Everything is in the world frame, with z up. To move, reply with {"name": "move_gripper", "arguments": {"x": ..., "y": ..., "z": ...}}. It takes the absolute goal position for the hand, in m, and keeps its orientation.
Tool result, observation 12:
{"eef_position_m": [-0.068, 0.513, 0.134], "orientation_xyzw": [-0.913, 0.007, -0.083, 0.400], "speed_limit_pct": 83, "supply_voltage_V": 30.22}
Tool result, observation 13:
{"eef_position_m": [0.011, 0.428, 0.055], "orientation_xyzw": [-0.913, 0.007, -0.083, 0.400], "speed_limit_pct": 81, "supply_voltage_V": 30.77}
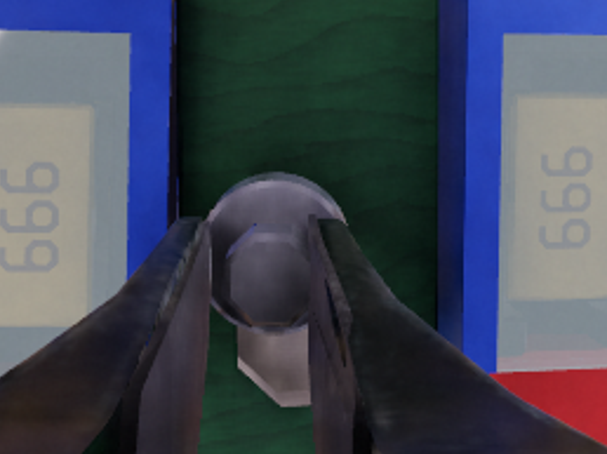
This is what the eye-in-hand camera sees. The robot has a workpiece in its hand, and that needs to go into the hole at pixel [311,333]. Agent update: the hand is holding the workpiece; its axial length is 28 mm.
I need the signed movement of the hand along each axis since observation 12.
[0.079, -0.085, -0.079]
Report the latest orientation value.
[-0.913, 0.007, -0.083, 0.400]
